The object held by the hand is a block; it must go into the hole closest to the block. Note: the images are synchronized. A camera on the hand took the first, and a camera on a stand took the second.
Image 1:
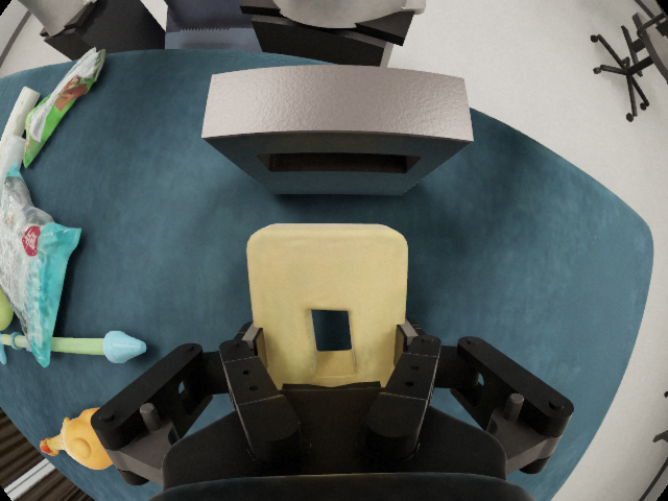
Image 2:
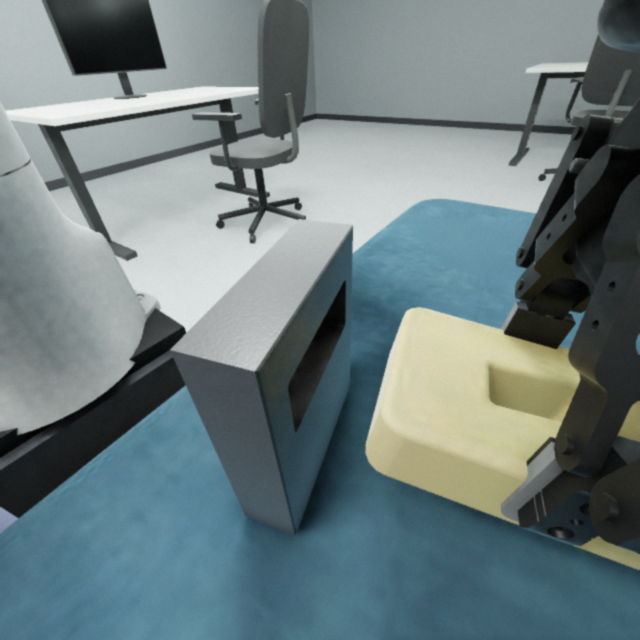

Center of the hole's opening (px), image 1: (338, 163)
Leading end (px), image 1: (327, 226)
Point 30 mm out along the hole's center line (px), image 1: (337, 225)
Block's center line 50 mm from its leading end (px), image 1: (327, 323)
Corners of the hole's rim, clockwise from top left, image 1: (254, 154), (422, 156), (405, 173), (270, 172)
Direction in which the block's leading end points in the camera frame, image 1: [0.01, -0.98, -0.18]
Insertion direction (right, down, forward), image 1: [0.01, -1.00, -0.02]
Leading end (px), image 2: (386, 374)
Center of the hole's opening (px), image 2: (323, 348)
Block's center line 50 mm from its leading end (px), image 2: (508, 416)
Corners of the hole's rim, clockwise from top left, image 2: (345, 278), (345, 324), (295, 435), (287, 385)
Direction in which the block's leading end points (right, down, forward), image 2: [-0.94, -0.30, 0.18]
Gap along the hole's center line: 30.0 mm
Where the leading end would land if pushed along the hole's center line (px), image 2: (320, 359)
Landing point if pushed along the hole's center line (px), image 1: (328, 164)
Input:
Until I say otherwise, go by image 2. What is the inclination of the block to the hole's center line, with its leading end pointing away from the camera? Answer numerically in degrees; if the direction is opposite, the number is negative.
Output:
-7
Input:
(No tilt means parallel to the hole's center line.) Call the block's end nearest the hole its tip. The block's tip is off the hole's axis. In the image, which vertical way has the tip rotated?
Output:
Up
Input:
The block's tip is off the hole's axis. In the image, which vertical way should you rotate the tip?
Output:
Down
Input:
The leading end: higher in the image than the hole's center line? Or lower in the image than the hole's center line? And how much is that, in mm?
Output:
Lower, 5.3 mm
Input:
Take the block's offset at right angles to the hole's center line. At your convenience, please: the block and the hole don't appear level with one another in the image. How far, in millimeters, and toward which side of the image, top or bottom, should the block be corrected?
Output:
Toward the top, 5.3 mm
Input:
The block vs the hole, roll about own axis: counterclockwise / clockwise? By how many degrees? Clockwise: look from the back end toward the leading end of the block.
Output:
Clockwise, 2°
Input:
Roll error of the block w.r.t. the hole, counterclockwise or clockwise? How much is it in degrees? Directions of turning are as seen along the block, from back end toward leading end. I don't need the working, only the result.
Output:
Clockwise, 2°
